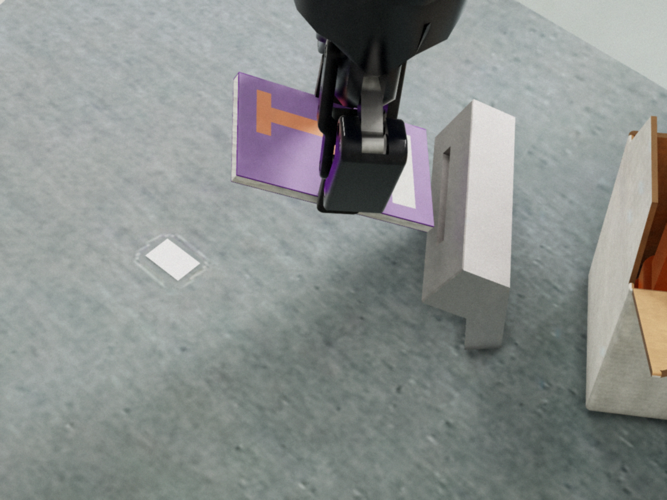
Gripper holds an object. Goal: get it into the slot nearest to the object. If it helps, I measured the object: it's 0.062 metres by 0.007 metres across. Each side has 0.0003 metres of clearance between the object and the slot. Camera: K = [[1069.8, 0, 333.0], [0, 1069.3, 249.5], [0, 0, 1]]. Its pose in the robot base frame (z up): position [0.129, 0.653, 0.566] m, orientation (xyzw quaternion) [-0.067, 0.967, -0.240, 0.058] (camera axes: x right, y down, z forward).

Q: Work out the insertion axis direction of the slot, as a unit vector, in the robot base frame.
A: [-0.86, 0.00, -0.51]
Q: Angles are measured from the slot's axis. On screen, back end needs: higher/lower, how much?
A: Higher, 5°
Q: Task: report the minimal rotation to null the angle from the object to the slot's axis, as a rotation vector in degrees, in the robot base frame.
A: [4, 3, -7]
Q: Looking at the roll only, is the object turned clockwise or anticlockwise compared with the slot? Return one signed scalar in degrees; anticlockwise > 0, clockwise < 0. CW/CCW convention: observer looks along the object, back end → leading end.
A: 1
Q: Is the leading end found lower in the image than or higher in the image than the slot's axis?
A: Higher
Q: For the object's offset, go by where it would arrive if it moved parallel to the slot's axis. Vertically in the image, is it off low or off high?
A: High
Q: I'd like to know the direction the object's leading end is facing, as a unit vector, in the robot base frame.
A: [-0.82, -0.15, -0.55]
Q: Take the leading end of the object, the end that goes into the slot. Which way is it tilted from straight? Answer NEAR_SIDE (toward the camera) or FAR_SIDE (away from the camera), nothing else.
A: FAR_SIDE
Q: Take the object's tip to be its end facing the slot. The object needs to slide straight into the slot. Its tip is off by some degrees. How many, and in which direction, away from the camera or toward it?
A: 7 degrees, away from the camera.
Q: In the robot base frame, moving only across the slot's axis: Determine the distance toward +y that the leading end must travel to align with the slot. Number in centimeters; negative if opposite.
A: 0.21
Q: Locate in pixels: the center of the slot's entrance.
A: (443, 195)
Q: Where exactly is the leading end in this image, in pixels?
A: (426, 179)
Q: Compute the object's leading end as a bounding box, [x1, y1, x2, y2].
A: [419, 129, 434, 232]
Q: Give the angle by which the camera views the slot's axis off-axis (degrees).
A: 67°
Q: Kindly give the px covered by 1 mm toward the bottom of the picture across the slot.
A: 1.8
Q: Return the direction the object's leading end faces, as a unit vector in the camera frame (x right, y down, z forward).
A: [0.88, 0.21, 0.43]
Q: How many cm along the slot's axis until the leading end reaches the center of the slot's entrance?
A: 1.35 cm
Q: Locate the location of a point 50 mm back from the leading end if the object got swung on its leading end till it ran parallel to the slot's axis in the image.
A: (344, 146)
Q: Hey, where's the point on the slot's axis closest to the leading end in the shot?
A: (422, 186)
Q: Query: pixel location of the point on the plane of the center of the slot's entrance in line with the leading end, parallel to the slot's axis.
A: (448, 188)
